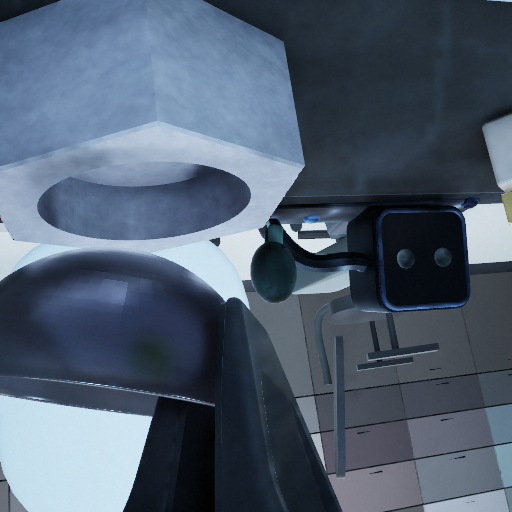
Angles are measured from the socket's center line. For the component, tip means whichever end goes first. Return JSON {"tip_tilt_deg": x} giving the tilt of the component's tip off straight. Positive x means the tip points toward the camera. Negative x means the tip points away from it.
{"tip_tilt_deg": -2}

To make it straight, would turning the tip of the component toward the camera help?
Yes

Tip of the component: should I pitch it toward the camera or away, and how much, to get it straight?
Toward, 2°

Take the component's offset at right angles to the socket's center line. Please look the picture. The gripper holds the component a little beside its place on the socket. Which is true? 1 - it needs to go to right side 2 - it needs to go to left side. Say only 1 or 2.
1

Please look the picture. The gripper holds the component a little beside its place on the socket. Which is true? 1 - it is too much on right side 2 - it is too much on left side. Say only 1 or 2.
2

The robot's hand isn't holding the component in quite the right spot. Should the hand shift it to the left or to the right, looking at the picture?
It should shift it to the right.

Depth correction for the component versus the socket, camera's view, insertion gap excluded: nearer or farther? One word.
farther

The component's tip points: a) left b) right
b
